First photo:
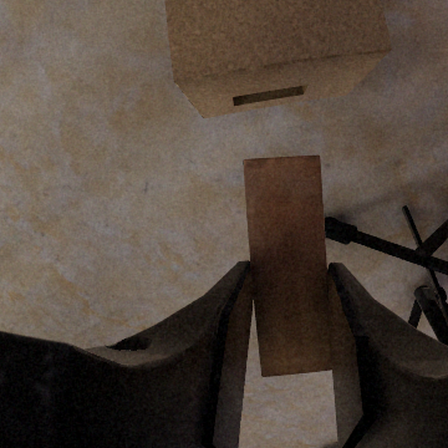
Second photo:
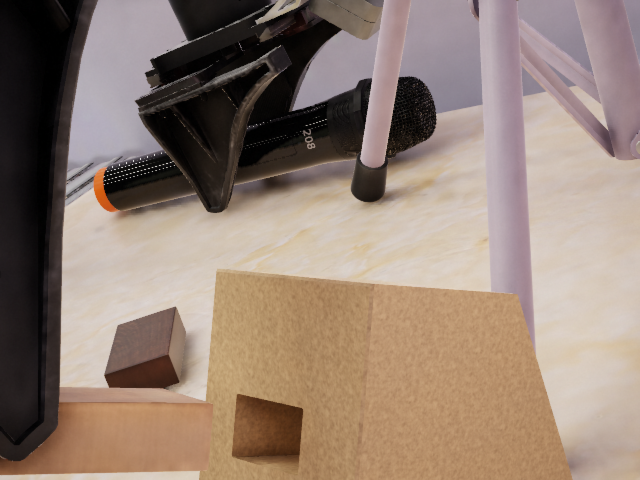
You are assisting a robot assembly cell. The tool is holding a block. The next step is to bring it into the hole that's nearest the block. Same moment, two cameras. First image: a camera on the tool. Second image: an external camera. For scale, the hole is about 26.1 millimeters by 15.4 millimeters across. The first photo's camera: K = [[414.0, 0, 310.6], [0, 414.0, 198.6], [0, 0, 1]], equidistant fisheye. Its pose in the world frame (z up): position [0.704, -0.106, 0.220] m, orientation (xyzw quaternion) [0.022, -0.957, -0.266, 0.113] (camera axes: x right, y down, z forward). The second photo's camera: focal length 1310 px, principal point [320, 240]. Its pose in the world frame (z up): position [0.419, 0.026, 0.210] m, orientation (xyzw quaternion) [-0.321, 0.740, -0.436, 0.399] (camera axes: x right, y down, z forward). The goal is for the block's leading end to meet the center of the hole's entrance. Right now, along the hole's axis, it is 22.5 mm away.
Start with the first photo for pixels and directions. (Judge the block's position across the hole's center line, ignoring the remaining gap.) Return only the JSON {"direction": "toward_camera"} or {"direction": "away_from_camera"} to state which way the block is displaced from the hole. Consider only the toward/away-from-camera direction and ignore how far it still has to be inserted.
{"direction": "toward_camera"}

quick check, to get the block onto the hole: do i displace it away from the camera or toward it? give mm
away from the camera, 2 mm
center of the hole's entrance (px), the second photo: [266, 433]
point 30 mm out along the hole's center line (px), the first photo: [284, 179]
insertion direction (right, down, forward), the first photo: [-0.18, -0.98, -0.05]
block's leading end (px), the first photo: [280, 158]
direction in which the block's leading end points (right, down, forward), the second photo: [0.84, 0.07, 0.53]
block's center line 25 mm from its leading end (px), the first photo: [285, 230]

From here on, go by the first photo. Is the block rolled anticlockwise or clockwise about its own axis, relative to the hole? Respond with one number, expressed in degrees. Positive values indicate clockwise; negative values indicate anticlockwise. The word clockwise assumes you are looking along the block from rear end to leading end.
0
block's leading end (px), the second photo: [185, 428]
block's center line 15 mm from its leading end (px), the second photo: [123, 428]

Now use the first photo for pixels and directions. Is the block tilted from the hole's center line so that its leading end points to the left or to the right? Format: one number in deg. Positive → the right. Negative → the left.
+7

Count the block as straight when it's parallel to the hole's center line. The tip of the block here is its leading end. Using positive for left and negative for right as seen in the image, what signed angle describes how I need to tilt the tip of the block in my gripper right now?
7°
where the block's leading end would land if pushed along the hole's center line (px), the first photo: [269, 94]
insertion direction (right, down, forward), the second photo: [0.78, 0.07, 0.63]
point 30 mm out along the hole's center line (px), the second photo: [156, 435]
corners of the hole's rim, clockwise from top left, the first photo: [231, 97], [308, 84], [303, 94], [234, 106]

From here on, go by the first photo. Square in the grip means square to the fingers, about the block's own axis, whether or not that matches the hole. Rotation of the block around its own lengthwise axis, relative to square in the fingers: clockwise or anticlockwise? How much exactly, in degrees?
6 deg clockwise
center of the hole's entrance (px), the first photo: [269, 95]

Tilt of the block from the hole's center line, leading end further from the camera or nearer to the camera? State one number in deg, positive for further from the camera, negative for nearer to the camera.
0
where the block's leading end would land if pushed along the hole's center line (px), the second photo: [266, 426]
